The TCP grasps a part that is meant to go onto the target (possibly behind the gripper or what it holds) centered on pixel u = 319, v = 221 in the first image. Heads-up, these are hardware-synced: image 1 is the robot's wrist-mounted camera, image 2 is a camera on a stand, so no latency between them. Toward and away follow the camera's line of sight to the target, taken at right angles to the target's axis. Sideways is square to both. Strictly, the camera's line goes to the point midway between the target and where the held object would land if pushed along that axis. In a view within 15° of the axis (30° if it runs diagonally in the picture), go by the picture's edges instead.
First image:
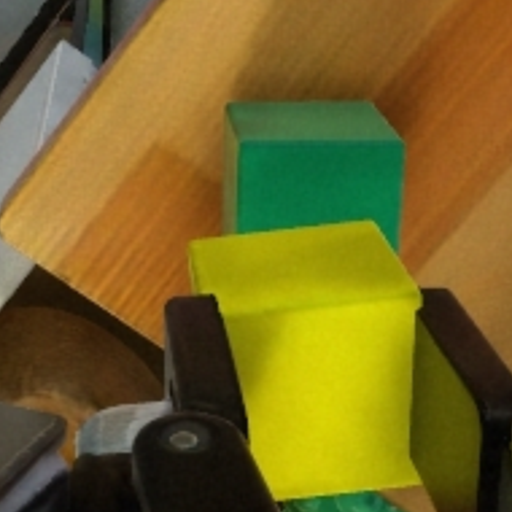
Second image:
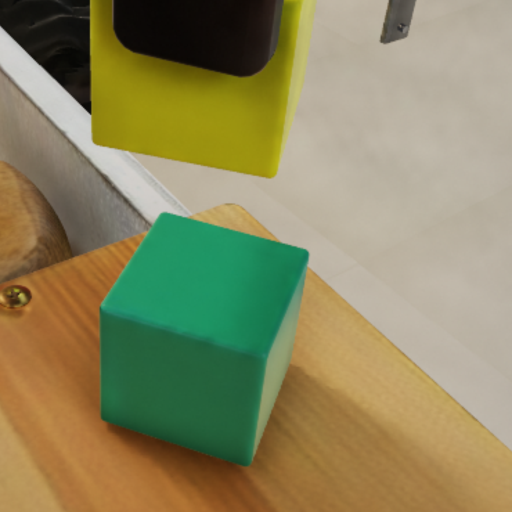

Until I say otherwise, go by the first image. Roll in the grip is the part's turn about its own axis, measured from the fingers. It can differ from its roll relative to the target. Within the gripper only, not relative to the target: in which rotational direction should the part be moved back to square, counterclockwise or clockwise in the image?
Clockwise
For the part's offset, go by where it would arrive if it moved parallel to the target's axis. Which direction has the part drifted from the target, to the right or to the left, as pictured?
It has drifted to the left.
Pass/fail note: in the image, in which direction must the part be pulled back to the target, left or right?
Right
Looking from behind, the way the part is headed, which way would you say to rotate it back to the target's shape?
Clockwise.
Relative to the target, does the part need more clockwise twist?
Yes.
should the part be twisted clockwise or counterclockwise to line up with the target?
clockwise
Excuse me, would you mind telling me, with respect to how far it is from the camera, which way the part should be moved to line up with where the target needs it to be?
Nearer the camera
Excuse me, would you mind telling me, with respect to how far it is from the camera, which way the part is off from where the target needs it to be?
Too far from the camera
